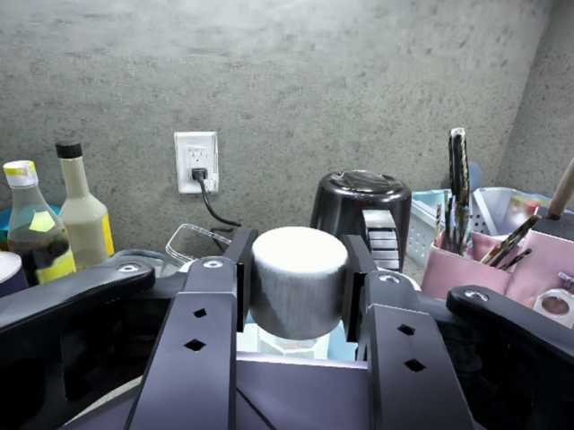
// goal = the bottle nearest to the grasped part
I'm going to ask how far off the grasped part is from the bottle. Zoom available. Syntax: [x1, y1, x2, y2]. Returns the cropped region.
[190, 210, 370, 390]
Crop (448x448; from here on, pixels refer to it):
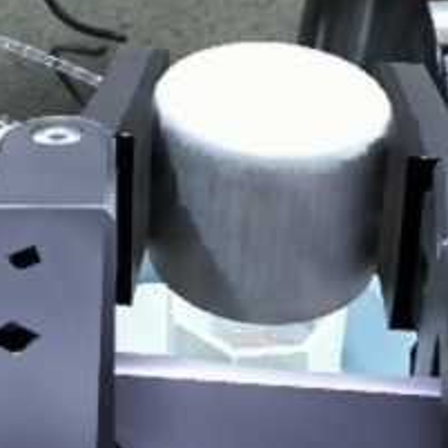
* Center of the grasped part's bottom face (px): (261, 242)
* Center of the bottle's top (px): (256, 288)
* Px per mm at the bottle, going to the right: 6.8
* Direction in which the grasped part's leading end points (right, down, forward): [-0.06, 0.91, 0.42]
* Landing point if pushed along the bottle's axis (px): (257, 301)
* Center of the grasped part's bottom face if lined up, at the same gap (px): (260, 230)
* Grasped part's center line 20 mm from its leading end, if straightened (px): (271, 118)

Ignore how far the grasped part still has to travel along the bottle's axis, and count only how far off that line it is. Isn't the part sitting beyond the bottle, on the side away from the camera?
No

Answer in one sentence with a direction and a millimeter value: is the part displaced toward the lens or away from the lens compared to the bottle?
It is displaced 3 mm toward the lens.

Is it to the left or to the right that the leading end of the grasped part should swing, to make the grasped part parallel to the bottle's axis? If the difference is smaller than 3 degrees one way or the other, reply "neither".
neither
